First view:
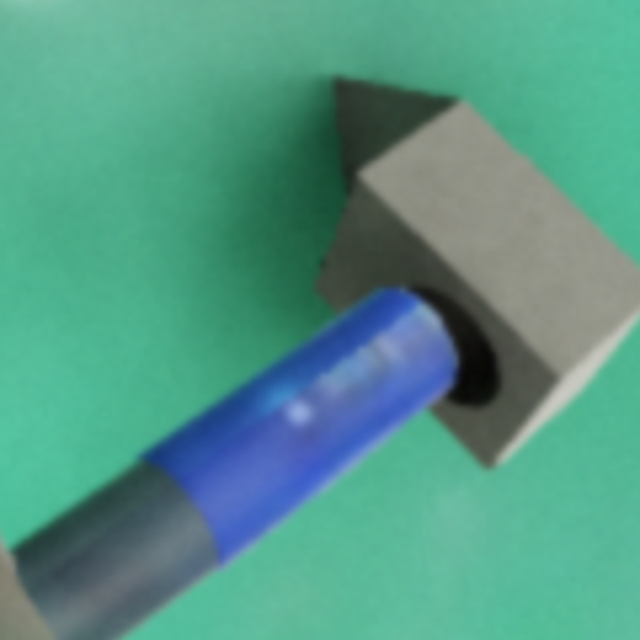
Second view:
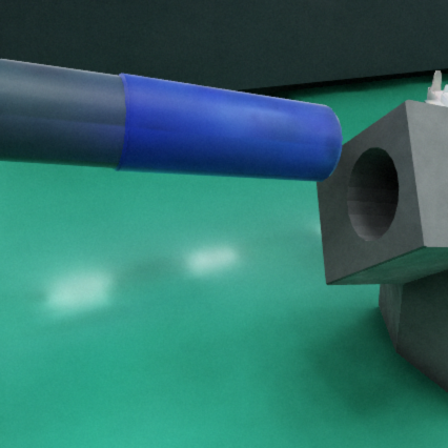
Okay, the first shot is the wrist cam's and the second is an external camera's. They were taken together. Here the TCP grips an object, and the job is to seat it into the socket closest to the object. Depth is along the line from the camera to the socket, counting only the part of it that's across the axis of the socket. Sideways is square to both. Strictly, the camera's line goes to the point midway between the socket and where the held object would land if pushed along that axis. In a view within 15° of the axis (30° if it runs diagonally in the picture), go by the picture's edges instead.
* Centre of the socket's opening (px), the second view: (371, 194)
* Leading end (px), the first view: (416, 336)
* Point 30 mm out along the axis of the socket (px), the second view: (240, 183)
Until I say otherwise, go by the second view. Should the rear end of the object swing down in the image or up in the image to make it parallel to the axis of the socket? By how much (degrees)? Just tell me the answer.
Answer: Up, 1°
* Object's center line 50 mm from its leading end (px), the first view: (127, 549)
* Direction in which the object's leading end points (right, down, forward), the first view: [0.79, -0.51, 0.34]
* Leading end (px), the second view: (325, 144)
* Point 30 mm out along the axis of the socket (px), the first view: (298, 465)
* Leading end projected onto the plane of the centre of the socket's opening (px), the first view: (461, 300)
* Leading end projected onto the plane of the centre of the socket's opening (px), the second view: (362, 148)
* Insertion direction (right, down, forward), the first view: [0.78, -0.51, 0.36]
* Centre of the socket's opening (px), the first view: (445, 348)
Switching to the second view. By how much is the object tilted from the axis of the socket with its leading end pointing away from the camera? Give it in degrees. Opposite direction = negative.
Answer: -1
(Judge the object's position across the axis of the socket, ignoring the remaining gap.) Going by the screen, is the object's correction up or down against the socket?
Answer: The correction is down on the screen.
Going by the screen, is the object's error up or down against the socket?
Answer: The error is up on the screen.
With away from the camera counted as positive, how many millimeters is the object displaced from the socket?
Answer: 5.7 mm
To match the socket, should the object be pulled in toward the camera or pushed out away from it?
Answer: Pulled in
